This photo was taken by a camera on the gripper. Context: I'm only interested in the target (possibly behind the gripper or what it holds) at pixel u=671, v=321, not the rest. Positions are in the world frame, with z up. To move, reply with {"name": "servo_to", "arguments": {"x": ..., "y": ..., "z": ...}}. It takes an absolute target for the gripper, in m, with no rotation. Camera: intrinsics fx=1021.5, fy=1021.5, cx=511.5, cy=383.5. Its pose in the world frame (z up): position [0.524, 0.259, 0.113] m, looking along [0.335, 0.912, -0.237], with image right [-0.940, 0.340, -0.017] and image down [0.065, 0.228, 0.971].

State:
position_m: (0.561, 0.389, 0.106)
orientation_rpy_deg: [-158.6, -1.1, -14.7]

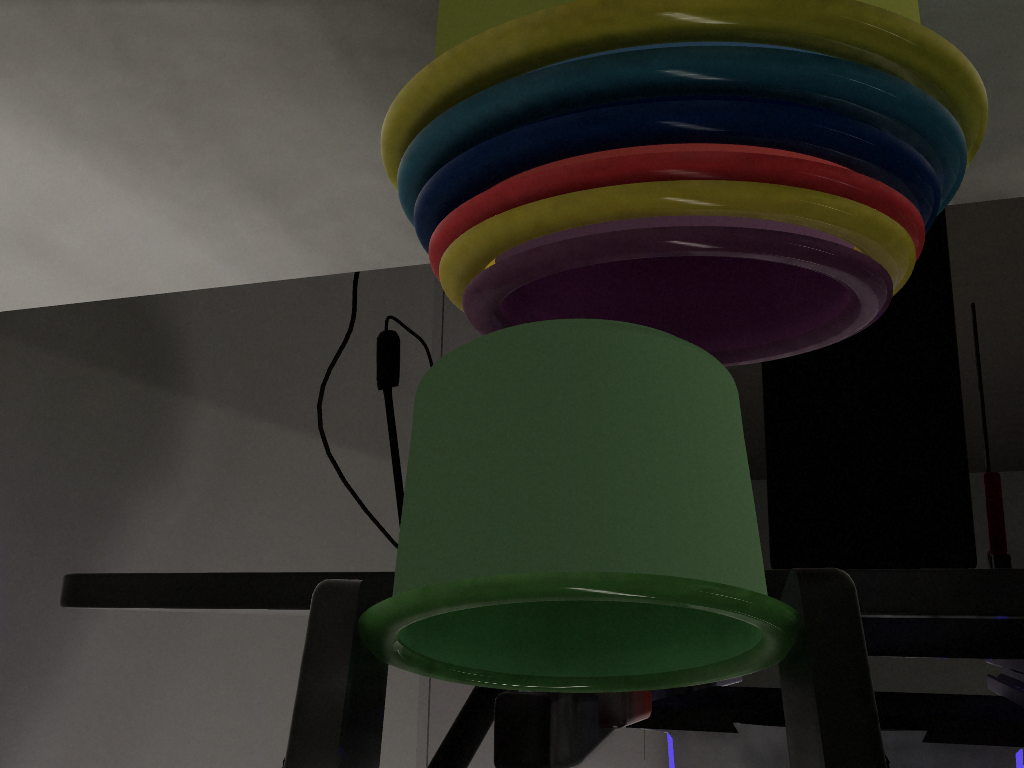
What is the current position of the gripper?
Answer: (0.561, 0.389, 0.106)
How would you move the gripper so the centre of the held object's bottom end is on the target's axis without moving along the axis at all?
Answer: {"name": "servo_to", "arguments": {"x": 0.548, "y": 0.392, "z": 0.106}}
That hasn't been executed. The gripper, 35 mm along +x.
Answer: {"name": "servo_to", "arguments": {"x": 0.596, "y": 0.389, "z": 0.106}}
